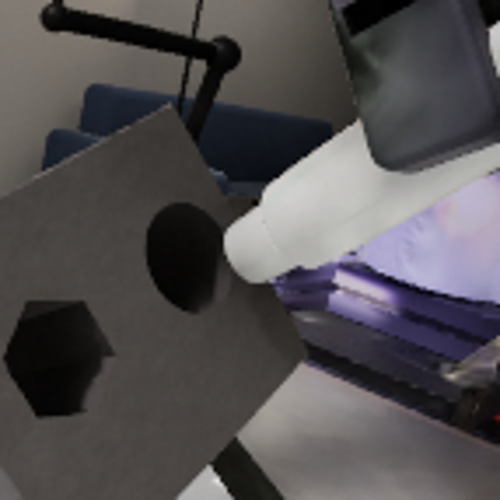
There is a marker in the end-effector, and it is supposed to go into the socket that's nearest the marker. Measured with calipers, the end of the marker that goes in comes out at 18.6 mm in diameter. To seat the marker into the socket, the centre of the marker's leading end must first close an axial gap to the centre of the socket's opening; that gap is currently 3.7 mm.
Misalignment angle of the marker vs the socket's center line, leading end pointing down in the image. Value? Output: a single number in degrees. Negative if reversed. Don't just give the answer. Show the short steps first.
Leading end at (247, 254)
30 mm back along its center line: (359, 185)
If it were straight, that would be at (368, 214)
The difference has a component of 30.6 px up in the image
At about 5.8 px/mm, that's 30.6 / 5.8 = 5.3 mm
Its back end leans asin(5.3 / 30) = 10° that way, so its leading end points down in the image
Answer: +10

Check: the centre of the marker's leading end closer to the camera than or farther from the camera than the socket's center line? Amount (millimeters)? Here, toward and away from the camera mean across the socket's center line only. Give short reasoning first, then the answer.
Leading end at (247, 254), socket at (190, 257)
Gap along the axis ≈ 3.7 mm
Pushed straight in, it lands at (234, 258)
Its miss has a component of 41.2 px farther from the camera
Scale that way ≈ 3.62 px/mm
Offset = 41.2 / 3.62 = 11.4 mm
Answer: 11.4 mm farther

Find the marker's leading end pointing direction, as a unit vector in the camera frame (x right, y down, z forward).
[-0.57, 0.44, 0.69]

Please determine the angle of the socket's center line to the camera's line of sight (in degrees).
43

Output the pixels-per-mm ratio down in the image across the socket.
5.2
